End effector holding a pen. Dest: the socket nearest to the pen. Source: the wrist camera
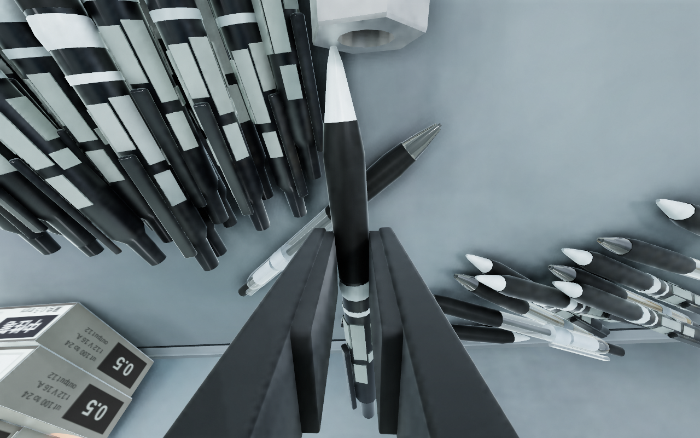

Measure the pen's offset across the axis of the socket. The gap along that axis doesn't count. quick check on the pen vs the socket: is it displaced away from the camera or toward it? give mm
away from the camera, 2.2 mm
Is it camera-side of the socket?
No.
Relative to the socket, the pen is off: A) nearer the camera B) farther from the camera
B
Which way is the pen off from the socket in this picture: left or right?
left
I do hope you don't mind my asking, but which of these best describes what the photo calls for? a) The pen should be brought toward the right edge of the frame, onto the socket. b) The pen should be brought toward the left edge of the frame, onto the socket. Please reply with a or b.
a
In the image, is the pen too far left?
Yes
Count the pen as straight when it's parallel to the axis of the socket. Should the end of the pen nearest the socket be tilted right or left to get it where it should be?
right
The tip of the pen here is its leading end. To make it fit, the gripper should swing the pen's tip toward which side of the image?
Right
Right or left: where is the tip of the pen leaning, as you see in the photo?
left
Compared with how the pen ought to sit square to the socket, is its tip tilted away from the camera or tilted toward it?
Toward it
